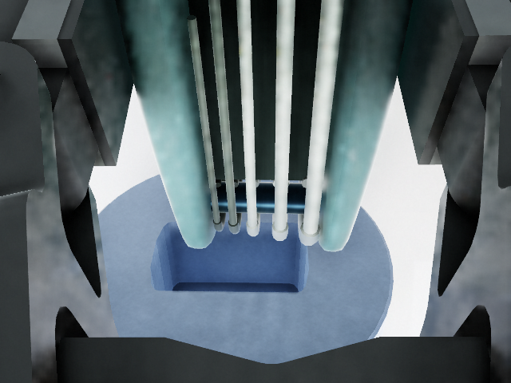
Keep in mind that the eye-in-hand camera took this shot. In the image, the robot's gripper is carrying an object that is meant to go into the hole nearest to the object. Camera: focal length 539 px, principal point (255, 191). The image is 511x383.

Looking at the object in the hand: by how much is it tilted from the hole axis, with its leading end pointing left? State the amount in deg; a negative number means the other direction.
-1

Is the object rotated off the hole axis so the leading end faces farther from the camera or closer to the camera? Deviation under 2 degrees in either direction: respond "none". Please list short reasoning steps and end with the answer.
Leading end at (265, 230)
50 mm back along its center line: (265, 41)
If it were straight, that would be at (267, 23)
The difference has a component of 16.1 px closer to the camera
At about 2.53 px/mm, that's 16.1 / 2.53 = 6.4 mm
Its tail end leans asin(6.4 / 50) = 7° that way, so its leading end points farther from the camera
Final answer: farther

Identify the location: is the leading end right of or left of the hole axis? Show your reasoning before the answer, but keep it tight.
Leading end at (265, 230), hole at (230, 254)
Gap along the axis ≈ 19.1 mm
Pushed straight in, it lands at (265, 283)
Its miss has a component of 34.3 px right
Scale that way ≈ 3.81 px/mm
Offset = 34.3 / 3.81 = 9.0 mm
Final answer: right

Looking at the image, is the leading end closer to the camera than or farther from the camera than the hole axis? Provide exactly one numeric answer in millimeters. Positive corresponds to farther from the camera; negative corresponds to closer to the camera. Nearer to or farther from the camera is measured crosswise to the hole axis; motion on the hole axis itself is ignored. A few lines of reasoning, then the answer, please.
Leading end at (265, 230), hole at (230, 254)
Gap along the axis ≈ 19.1 mm
Pushed straight in, it lands at (265, 283)
Its miss has a component of 30.3 px closer to the camera
Scale that way ≈ 2.88 px/mm
Offset = 30.3 / 2.88 = 10.5 mm
Final answer: -10.5
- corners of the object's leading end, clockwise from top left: (195, 210), (338, 213), (342, 251), (189, 248)
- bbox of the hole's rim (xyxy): [145, 221, 310, 292]
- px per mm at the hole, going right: 3.7
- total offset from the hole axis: 13.8 mm
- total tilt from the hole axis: 7 degrees
